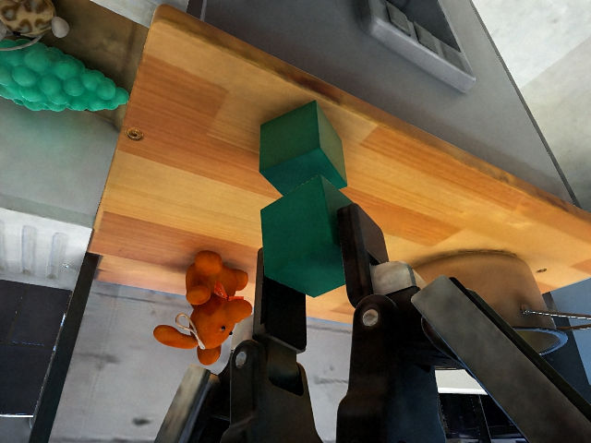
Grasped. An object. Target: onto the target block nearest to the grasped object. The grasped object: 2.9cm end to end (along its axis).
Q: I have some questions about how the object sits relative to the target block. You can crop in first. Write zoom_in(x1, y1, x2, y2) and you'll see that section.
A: zoom_in(170, 80, 440, 350)
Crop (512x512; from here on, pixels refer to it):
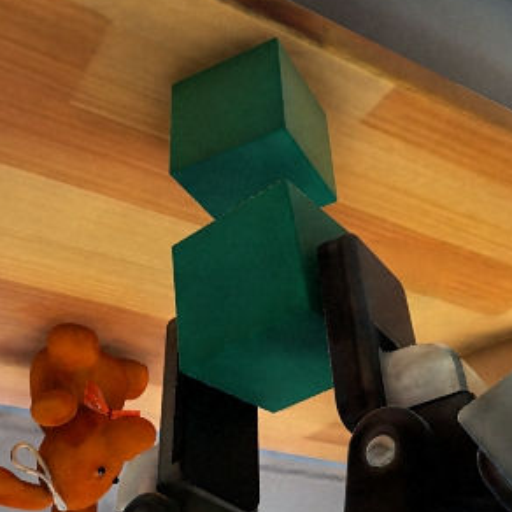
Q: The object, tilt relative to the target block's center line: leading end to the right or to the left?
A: Left
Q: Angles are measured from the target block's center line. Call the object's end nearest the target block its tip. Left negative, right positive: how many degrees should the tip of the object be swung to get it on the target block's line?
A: 5°
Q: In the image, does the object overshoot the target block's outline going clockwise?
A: No.
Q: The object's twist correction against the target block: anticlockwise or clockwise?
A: The twist correction is clockwise.
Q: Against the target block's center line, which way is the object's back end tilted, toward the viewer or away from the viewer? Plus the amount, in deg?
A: 3 deg toward
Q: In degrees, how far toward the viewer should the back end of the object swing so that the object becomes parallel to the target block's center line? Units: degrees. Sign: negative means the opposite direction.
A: -3
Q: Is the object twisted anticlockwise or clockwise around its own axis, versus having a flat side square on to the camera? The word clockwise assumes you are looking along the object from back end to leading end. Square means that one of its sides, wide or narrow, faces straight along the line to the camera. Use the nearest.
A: Anticlockwise
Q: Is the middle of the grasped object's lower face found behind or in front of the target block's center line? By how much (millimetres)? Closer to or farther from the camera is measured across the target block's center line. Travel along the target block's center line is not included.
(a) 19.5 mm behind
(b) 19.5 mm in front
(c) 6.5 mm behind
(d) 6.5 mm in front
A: d
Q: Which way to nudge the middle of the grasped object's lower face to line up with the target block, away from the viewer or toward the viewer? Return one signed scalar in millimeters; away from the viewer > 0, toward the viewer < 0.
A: +6.5
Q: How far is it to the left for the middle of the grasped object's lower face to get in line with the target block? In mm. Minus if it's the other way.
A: +2.1
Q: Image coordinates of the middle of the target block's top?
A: (255, 189)
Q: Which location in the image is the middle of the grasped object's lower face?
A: (268, 243)
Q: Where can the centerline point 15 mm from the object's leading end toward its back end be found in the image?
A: (278, 304)
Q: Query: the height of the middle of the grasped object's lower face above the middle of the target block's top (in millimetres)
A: 20.0
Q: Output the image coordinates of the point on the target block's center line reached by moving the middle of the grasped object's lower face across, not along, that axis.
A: (259, 261)
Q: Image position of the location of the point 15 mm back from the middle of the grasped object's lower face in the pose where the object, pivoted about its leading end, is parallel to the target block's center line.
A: (272, 306)
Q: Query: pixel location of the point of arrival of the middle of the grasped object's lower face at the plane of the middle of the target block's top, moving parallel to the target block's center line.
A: (263, 170)
